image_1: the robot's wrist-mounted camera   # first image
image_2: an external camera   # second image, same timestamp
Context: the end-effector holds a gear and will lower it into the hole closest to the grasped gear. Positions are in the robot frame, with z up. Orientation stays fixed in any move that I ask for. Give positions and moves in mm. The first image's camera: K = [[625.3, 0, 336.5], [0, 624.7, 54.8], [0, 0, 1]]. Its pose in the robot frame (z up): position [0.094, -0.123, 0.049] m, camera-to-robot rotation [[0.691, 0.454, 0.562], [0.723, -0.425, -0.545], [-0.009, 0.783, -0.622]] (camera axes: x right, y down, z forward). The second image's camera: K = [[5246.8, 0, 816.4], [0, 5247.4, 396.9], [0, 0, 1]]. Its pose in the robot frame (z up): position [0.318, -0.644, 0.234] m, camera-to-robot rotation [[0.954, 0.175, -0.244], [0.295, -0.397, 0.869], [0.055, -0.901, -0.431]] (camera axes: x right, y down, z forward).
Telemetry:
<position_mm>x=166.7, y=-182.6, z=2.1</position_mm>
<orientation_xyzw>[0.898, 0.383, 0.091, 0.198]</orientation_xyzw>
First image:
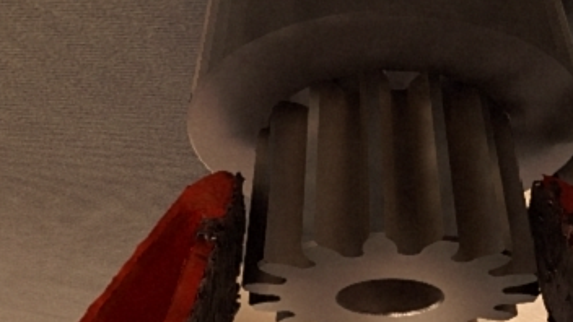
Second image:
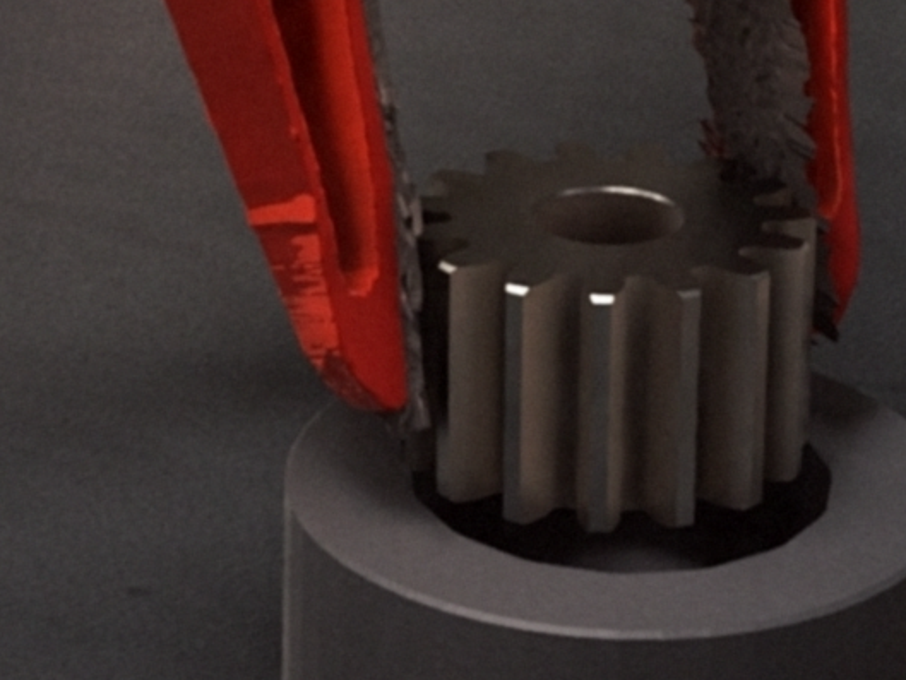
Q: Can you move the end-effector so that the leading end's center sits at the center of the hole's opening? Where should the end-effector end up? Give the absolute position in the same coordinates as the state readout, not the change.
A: x=169.5, y=-184.5, z=0.1
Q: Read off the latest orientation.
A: [0.898, 0.383, 0.091, 0.198]
